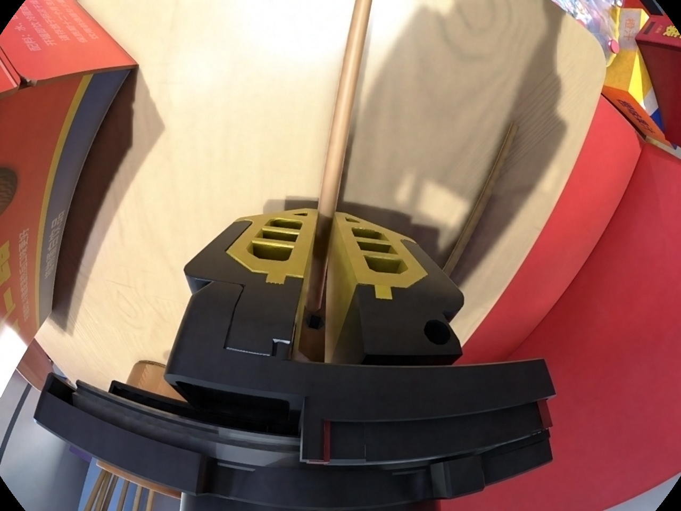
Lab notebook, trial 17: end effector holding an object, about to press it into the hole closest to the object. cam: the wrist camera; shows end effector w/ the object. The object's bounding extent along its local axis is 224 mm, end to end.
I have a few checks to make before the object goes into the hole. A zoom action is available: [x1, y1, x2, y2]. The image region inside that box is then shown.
[270, 250, 370, 350]
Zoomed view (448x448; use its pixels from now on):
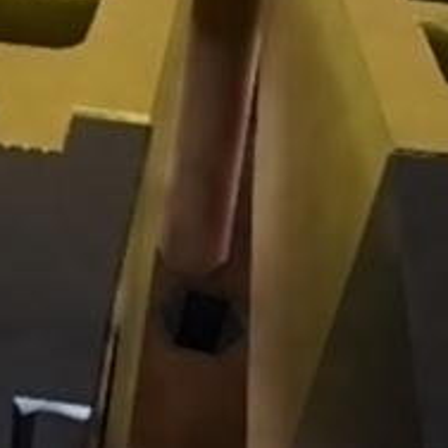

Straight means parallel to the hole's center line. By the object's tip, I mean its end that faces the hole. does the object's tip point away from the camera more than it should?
no

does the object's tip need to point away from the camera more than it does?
yes

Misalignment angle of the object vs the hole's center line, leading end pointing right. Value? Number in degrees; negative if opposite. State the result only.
4

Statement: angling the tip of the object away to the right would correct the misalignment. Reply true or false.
false

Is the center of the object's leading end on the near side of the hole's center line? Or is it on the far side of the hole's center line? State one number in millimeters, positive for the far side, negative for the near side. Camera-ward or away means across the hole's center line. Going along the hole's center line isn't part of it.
5.2

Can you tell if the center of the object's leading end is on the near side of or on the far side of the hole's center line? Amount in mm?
far side, 5.2 mm

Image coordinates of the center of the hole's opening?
[202, 322]

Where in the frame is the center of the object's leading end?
[191, 252]

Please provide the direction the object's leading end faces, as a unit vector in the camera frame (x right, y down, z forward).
[-0.16, 0.84, 0.51]

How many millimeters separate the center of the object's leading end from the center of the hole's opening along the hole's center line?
4.9 mm

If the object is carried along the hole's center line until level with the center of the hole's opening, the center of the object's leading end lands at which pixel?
[184, 281]

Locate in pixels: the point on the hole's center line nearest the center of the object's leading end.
[210, 293]
